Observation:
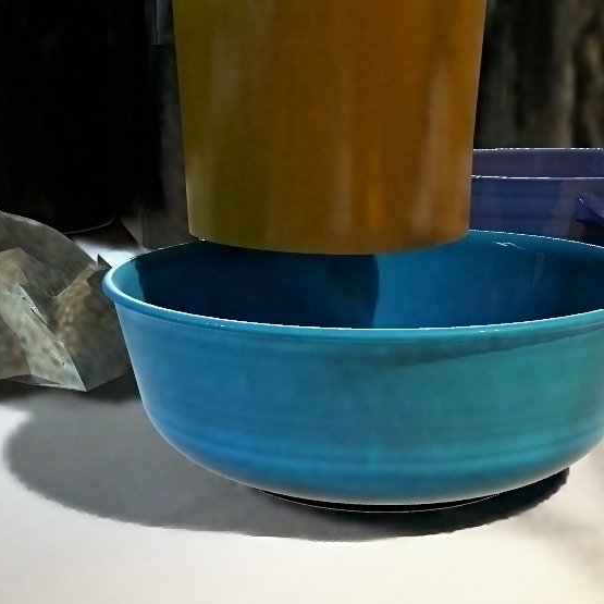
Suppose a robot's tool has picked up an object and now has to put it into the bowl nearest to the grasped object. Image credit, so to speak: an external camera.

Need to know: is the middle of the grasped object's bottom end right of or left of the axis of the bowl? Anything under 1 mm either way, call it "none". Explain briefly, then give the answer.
Bottom at x=328, y=234, bowl at x=378, y=267
Gap along the axis ≈ 3.8 mm
Pushed straight in, it lands at x=328, y=251
Its miss has a component of 50.0 px left
Scale that way ≈ 4.48 px/mm
Offset = 50.0 / 4.48 = 11.2 mm
So: left

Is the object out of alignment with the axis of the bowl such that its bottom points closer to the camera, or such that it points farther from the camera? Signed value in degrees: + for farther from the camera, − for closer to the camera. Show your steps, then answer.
If it were straight, the object would be seen about 81° from end-on
It's seen about 83° from end-on
Its upper end leans 83 - 81 = 2° farther from the camera, so its bottom points closer to the camera
So: -2

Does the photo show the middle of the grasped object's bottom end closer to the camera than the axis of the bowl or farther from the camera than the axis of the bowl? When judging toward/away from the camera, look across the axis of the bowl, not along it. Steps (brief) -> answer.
Bottom at x=328, y=234, bowl at x=378, y=267
Gap along the axis ≈ 3.8 mm
Pushed straight in, it lands at x=328, y=251
Its miss has a component of 17.0 px farther from the camera
Scale that way ≈ 0.78 px/mm
Offset = 17.0 / 0.78 = 21.8 mm
So: farther

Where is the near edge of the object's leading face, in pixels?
x=324, y=255

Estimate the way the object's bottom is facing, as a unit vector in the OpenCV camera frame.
[0.01, 0.98, 0.22]

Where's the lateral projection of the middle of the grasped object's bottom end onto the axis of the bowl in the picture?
x=378, y=250

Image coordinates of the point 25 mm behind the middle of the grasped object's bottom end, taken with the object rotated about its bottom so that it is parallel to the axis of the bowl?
x=327, y=125
